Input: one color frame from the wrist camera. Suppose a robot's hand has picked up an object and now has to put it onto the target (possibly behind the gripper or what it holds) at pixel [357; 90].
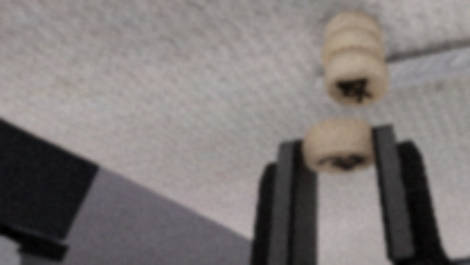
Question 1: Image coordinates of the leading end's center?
[340, 131]
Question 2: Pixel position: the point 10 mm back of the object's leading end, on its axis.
[341, 160]
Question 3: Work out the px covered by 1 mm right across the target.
2.7
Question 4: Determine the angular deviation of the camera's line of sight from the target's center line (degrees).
52°
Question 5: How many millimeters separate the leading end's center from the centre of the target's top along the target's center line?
16.3 mm
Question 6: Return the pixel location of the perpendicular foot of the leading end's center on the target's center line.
[360, 128]
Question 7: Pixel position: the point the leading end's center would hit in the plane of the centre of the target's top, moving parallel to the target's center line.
[339, 93]
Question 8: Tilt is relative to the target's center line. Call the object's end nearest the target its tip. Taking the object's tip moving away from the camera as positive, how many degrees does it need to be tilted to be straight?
7°
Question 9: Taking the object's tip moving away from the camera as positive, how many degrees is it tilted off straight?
-7°
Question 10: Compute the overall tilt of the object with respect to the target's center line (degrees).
7°
